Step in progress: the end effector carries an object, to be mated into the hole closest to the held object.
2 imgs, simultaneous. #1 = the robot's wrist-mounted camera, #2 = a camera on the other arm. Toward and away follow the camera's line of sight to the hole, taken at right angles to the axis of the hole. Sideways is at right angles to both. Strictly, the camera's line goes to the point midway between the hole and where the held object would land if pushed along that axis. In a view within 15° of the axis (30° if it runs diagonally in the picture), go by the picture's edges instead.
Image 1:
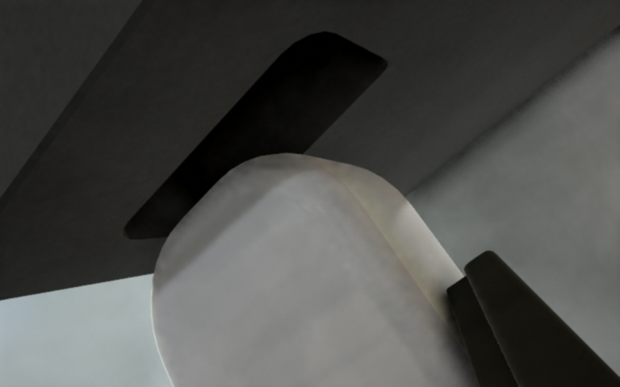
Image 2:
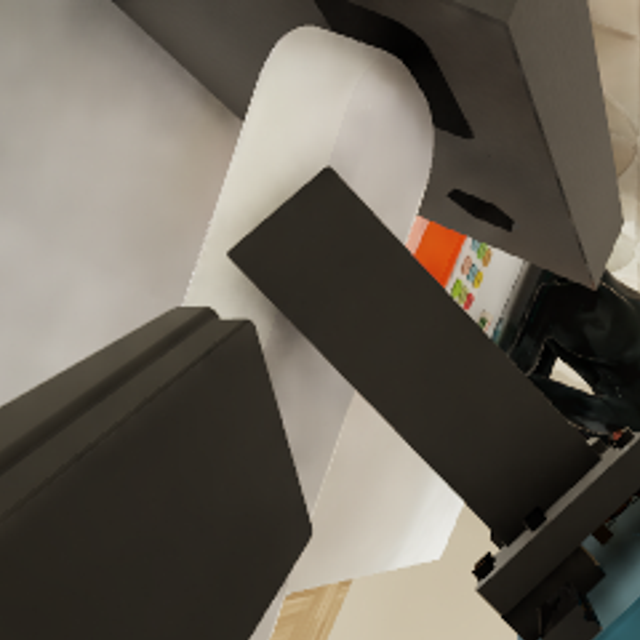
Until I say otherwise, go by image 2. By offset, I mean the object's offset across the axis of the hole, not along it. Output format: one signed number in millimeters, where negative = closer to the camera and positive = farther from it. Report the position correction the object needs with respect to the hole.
6.9
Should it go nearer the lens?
No
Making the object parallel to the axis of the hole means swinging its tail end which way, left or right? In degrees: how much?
Left, 4°
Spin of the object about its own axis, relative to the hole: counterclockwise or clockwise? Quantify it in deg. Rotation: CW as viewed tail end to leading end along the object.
Clockwise, 1°
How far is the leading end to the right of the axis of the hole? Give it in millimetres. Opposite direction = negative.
-4.4
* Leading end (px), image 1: (234, 199)
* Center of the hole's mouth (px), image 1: (255, 152)
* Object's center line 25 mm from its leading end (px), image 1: (313, 335)
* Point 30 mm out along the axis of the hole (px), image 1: (362, 320)
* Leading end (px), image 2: (377, 63)
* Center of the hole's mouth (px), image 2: (398, 72)
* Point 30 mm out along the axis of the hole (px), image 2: (344, 200)
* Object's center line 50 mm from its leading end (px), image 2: (298, 294)
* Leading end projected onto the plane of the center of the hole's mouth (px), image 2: (383, 49)
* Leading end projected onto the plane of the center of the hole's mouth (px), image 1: (225, 184)
